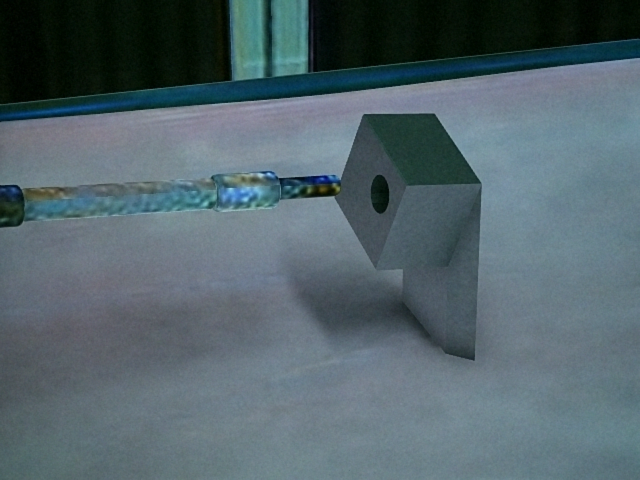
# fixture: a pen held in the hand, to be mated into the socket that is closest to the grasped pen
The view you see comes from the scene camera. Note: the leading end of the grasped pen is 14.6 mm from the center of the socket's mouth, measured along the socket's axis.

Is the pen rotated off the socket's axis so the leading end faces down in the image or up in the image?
Up
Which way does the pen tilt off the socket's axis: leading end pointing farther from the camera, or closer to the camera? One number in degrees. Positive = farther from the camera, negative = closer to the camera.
-0.7
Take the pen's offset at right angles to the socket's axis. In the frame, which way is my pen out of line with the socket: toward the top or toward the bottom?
top
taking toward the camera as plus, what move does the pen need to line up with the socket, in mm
-2.7 mm
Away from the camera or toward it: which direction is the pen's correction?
Away from the camera.
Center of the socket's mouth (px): [379, 194]
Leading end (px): [337, 185]
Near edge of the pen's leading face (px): [342, 185]
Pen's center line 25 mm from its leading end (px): [255, 190]
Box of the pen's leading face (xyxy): [333, 174, 342, 196]
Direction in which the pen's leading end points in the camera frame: [0.90, -0.07, 0.43]
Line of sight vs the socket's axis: 61.7 degrees
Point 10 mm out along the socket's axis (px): [348, 195]
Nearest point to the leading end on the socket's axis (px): [333, 195]
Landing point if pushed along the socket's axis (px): [384, 184]
